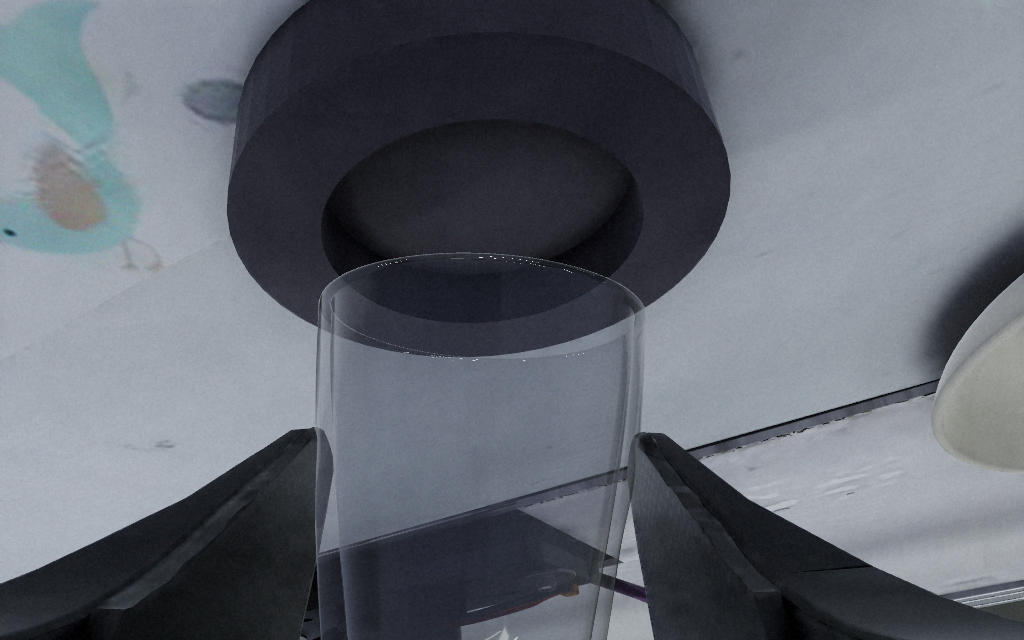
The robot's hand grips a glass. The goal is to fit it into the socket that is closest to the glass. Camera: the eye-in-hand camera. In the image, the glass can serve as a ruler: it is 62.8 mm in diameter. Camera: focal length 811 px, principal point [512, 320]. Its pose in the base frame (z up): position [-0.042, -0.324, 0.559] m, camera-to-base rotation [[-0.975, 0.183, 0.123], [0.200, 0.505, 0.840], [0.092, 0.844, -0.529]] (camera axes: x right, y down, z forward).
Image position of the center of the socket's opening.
[484, 237]
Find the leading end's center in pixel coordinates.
[483, 315]
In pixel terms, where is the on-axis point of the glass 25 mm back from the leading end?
[478, 442]
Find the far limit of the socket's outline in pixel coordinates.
[491, 322]
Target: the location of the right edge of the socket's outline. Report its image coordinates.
[642, 224]
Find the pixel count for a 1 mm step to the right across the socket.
4.9
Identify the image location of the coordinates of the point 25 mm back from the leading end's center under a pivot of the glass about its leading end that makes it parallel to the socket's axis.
[494, 433]
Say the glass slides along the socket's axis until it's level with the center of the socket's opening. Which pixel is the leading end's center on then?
[477, 241]
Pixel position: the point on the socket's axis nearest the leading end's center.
[491, 312]
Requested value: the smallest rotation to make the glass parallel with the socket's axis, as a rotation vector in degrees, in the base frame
[12, -10, 0]
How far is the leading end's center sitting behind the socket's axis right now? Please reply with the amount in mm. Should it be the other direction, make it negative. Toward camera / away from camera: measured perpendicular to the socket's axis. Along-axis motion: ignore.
+1
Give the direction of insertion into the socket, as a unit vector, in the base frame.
[0.00, 0.00, -1.00]
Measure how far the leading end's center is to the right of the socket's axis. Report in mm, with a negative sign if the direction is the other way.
-2
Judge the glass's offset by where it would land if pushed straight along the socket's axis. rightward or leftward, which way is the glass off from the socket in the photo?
leftward
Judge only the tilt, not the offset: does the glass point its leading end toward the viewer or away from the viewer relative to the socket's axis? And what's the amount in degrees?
13.2 deg toward
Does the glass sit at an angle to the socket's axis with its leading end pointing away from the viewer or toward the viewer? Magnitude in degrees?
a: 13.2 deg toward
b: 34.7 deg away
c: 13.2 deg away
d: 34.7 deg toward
a
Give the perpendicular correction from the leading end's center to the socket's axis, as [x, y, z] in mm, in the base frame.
[-1.7, -0.6, 0.0]
